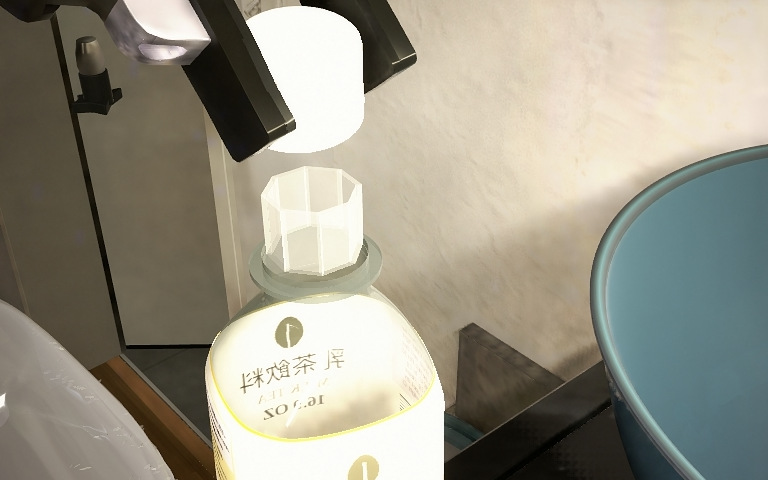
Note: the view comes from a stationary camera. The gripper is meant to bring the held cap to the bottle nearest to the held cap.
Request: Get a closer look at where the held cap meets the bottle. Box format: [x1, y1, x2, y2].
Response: [140, 0, 450, 310]
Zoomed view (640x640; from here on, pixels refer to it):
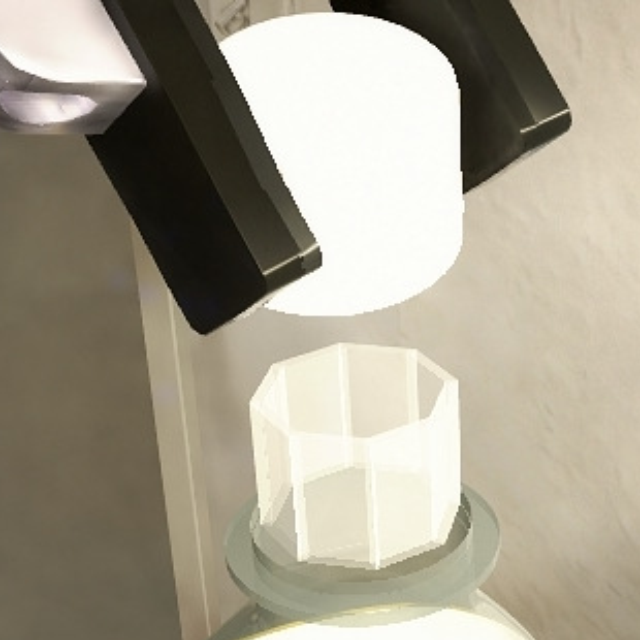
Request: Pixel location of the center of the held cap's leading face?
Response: (331, 233)
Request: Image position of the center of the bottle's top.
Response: (353, 390)
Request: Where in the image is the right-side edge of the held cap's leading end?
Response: (462, 227)
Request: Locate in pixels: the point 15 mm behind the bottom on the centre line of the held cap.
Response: (324, 118)
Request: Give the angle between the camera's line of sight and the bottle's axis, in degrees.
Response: 60.0°
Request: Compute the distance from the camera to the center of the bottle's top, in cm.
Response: 21.8 cm
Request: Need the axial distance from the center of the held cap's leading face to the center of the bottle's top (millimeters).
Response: 17.9 mm
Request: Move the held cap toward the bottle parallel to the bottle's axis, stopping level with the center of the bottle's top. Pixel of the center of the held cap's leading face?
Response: (338, 373)
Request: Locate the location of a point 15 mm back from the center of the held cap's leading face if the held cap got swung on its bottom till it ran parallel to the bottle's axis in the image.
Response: (324, 104)
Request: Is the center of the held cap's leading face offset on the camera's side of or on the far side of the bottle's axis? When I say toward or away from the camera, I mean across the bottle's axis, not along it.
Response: Far side
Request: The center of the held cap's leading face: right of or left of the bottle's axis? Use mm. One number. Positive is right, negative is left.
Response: -1.6
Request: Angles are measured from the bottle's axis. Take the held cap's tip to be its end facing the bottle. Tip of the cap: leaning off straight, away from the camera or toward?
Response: Away
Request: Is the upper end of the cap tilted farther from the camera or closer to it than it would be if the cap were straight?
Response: closer
